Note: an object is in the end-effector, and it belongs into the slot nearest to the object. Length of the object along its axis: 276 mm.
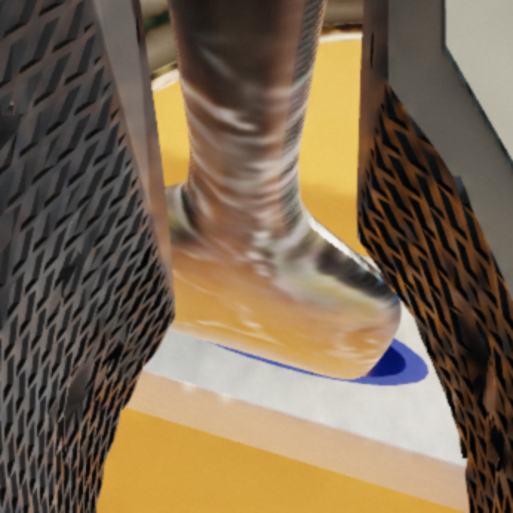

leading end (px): (242, 351)
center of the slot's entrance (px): (281, 331)
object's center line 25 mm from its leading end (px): (243, 313)
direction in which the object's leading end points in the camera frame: [0.11, 0.32, 0.94]
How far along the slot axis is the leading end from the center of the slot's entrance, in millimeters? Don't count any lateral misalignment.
Unclear when looking along the axis: about 9 to 34 mm. A side view would settle it.
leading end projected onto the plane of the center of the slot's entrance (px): (245, 388)
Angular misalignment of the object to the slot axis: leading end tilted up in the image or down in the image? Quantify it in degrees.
0.3° up
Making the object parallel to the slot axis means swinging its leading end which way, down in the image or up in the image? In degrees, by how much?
0.3° down
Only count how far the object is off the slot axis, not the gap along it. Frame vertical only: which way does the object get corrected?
Toward the top
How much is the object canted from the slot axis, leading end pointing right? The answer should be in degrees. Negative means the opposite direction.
-1.0
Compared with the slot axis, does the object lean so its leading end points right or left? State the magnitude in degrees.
1.0° left
